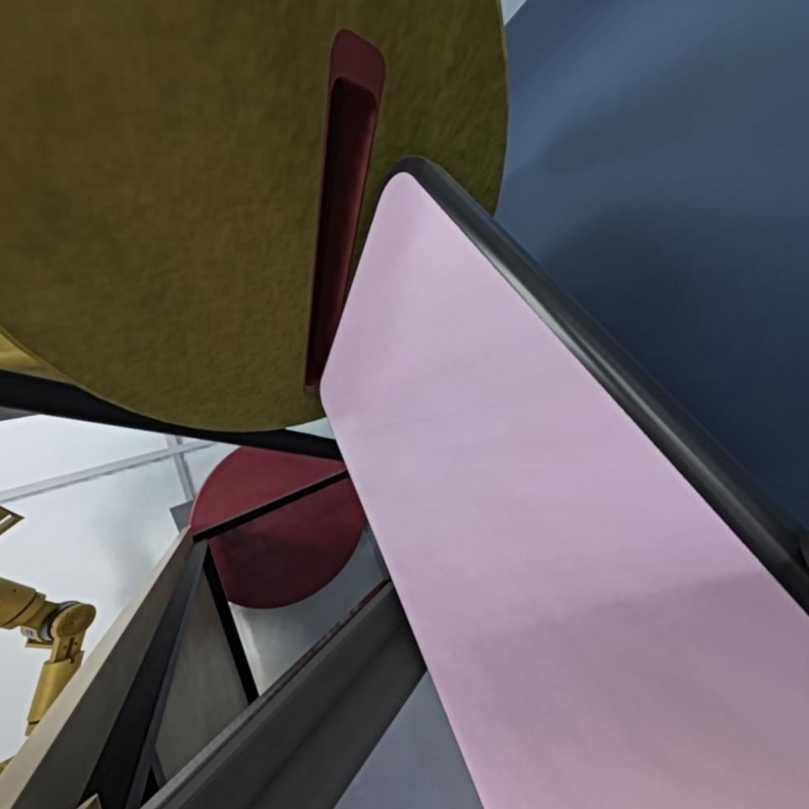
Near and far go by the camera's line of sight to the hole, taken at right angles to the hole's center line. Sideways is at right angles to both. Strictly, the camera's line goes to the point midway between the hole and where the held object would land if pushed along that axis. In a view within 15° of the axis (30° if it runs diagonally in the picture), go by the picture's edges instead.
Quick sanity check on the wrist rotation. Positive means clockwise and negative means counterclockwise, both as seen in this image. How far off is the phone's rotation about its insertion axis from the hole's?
3°

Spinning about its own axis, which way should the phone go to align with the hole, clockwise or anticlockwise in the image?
It should go anticlockwise.

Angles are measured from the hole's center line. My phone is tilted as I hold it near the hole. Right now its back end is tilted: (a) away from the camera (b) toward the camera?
a

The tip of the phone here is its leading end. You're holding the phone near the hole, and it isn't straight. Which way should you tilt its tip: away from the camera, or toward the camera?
away

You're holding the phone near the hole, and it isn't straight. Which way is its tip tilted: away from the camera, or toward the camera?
toward

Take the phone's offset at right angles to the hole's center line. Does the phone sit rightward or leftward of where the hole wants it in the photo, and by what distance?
Rightward, 1.1 mm

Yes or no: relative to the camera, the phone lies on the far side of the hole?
Yes

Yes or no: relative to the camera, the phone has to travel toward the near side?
Yes

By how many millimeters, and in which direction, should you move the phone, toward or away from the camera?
4.6 mm toward the camera

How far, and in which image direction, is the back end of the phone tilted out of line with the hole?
9° to the left

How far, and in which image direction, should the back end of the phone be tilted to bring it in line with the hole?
9° to the right
